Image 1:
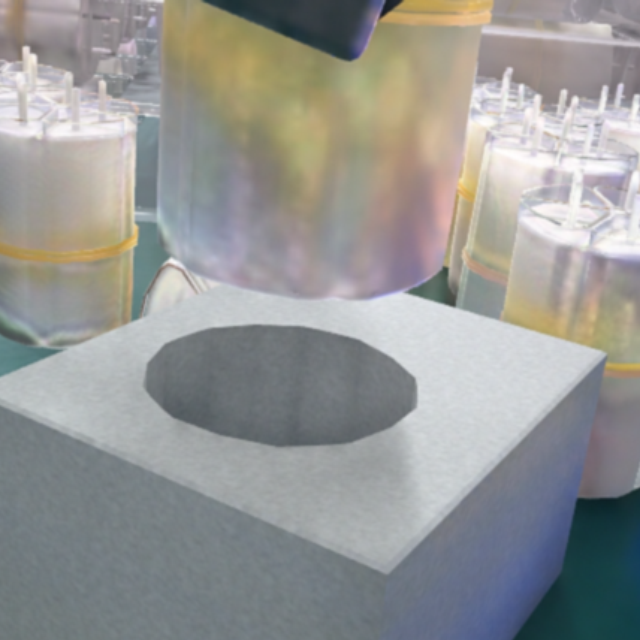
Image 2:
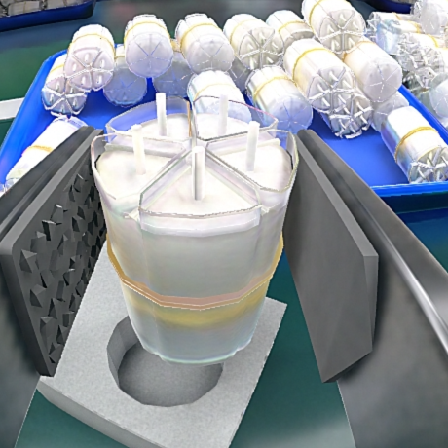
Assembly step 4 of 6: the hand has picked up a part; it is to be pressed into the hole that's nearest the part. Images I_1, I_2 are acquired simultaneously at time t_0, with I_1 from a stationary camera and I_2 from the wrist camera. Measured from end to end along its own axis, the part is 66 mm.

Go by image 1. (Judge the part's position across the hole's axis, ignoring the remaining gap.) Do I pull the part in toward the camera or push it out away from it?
Push it out away from the camera, 9.8 mm.

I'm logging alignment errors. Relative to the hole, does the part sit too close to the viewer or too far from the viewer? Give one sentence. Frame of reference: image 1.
It sits too close to the viewer.
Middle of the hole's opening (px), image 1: (281, 378)
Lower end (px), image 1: (300, 253)
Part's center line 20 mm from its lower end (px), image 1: (314, 104)
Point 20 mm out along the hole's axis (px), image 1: (292, 253)
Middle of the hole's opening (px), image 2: (166, 351)
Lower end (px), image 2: (194, 311)
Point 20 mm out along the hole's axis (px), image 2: (162, 323)
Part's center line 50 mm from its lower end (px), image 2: (194, 180)
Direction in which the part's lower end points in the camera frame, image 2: [0.00, 0.74, 0.67]
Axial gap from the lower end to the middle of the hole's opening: 23.4 mm
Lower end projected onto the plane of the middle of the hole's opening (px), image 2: (194, 345)
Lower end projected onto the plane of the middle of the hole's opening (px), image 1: (287, 408)
